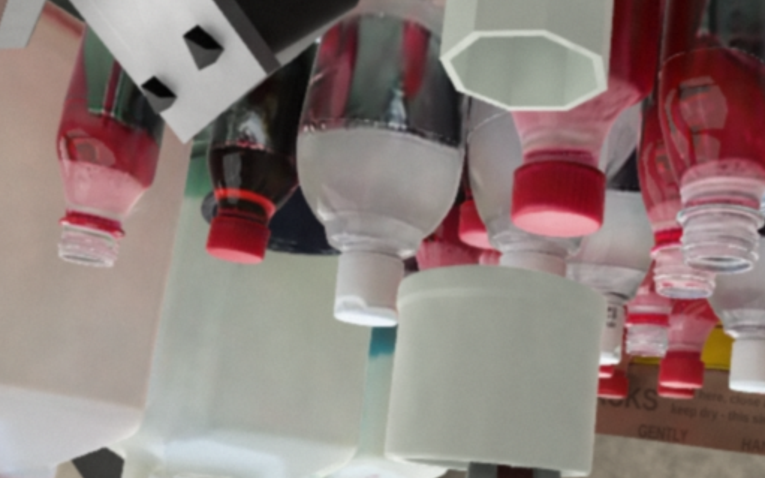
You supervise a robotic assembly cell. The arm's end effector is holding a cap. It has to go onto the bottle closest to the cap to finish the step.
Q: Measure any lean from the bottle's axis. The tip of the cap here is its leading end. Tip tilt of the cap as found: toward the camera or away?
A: As found, the tip is tilted 3° away from the camera.
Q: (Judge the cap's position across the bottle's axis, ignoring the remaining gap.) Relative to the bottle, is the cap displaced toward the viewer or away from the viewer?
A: Away from the viewer
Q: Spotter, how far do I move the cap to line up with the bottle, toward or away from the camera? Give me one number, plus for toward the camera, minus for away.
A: +6 mm
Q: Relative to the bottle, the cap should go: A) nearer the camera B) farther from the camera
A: A
